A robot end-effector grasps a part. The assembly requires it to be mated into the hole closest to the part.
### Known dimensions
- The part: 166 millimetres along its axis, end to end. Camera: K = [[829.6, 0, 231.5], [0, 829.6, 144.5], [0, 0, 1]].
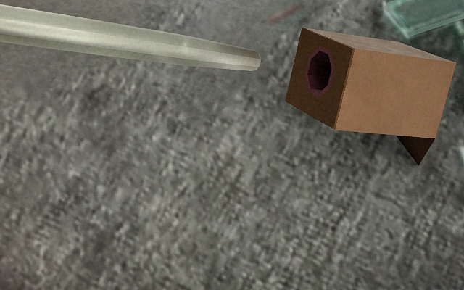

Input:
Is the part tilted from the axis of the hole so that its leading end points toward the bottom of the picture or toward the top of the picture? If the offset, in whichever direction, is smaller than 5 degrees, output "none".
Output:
none

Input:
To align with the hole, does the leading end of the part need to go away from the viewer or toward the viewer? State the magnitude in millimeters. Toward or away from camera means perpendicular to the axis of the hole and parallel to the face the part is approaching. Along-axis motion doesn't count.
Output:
2 mm away

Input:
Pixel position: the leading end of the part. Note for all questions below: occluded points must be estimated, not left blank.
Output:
(256, 61)

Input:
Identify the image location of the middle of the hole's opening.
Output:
(319, 71)

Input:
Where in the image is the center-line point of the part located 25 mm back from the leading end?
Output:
(192, 51)

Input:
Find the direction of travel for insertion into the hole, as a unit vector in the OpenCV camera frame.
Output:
[0.88, 0.06, 0.47]

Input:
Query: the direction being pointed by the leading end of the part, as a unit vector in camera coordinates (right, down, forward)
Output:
[0.88, 0.08, 0.47]

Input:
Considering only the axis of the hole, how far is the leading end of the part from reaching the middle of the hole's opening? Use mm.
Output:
28 mm

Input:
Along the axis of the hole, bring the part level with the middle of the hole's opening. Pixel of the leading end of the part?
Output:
(323, 69)
